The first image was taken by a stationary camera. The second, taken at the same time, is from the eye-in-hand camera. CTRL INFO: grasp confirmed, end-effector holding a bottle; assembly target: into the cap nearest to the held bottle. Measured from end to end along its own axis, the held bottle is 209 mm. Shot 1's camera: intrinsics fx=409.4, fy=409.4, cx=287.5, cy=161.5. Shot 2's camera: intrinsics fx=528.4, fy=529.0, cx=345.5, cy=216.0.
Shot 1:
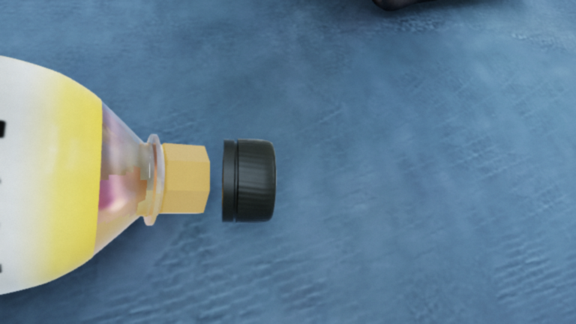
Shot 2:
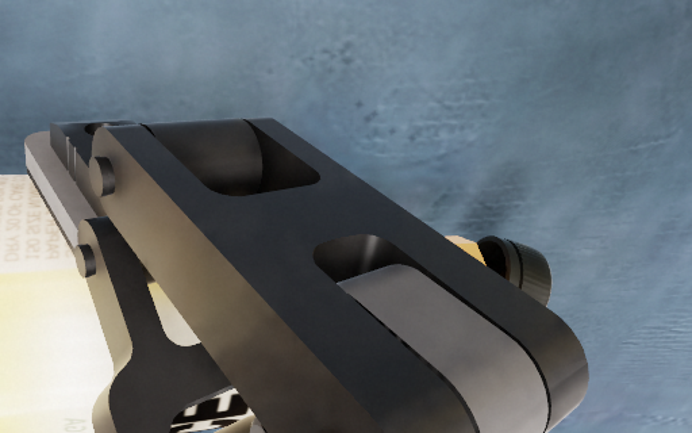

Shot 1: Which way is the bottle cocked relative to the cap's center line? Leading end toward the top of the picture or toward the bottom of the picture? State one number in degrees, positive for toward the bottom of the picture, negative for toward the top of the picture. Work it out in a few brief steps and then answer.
Leading end at (200, 180)
50 mm back along its center line: (29, 175)
If it were straight, that would be at (43, 178)
The difference has a component of 3.2 px toward the top of the picture
At about 3.27 px/mm, that's 3.2 / 3.27 = 1.0 mm
Its tail end leans asin(1.0 / 50) = 1° that way, so its leading end points toward the bottom of the picture
=> 1
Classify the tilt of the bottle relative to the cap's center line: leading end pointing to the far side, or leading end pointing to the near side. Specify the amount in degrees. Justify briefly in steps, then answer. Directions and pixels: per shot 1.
If it were straight, the bottle would be seen about 93° from end-on
It's seen about 75° from end-on
Its tail end leans 93 - 75 = 18° to the near side, so its leading end points to the far side
=> Far side, 18°
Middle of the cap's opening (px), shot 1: (222, 180)
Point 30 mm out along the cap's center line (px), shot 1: (131, 179)
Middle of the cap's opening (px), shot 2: (481, 278)
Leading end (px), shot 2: (462, 272)
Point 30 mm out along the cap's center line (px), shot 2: (400, 257)
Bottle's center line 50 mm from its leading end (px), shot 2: (323, 284)
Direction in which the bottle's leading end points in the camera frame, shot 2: [0.89, -0.02, 0.46]
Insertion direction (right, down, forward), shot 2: [0.92, 0.25, 0.30]
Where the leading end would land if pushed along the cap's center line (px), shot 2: (481, 277)
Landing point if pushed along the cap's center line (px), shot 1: (222, 180)
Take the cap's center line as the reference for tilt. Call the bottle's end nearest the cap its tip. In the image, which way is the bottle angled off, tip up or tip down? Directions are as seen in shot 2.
Tip up
